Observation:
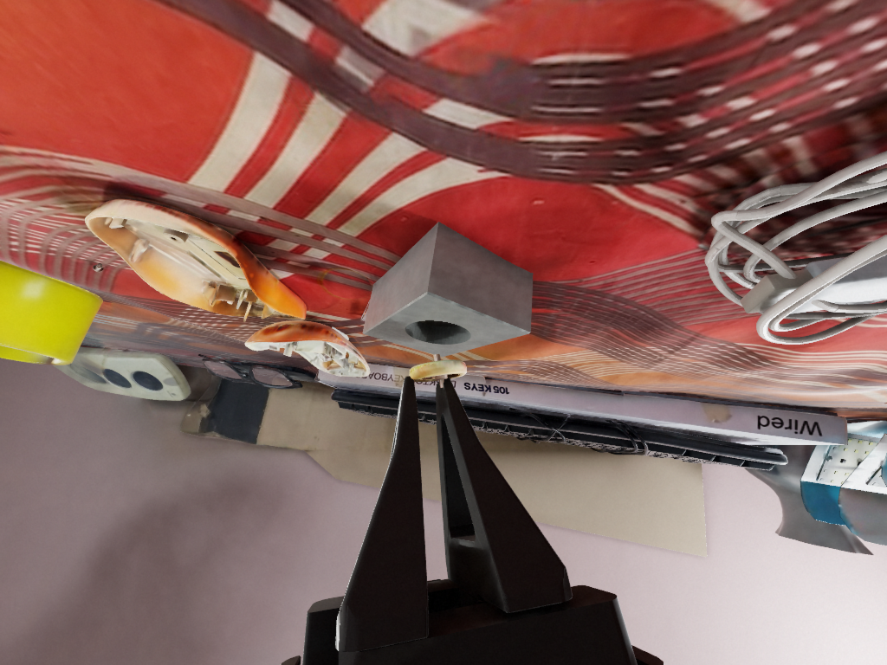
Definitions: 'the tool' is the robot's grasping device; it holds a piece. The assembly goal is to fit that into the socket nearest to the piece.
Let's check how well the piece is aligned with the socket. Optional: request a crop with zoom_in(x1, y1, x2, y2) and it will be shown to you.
zoom_in(370, 310, 490, 430)
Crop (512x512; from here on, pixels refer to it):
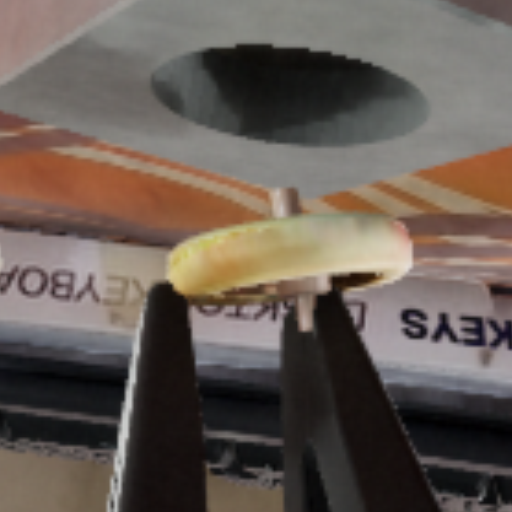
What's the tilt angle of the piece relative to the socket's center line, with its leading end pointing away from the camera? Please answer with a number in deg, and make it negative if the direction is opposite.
-4
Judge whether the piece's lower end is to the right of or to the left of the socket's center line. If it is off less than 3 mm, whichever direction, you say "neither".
neither
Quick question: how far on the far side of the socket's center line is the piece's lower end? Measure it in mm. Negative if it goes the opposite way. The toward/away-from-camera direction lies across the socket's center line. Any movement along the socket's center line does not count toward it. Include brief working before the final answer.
Leading end at x=284, y=190, socket at x=288, y=101
Gap along the axis ≈ 6.5 mm
Pushed straight in, it lands at x=293, y=128
Its miss has a component of 26.7 px further from the camera
Scale that way ≈ 3.09 px/mm
Offset = 26.7 / 3.09 = 8.6 mm
Answer: +8.6
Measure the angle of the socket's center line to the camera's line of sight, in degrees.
72°
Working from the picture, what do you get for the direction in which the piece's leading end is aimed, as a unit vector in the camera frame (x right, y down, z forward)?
[-0.12, -0.96, 0.24]
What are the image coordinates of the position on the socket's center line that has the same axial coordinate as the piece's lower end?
x=279, y=166
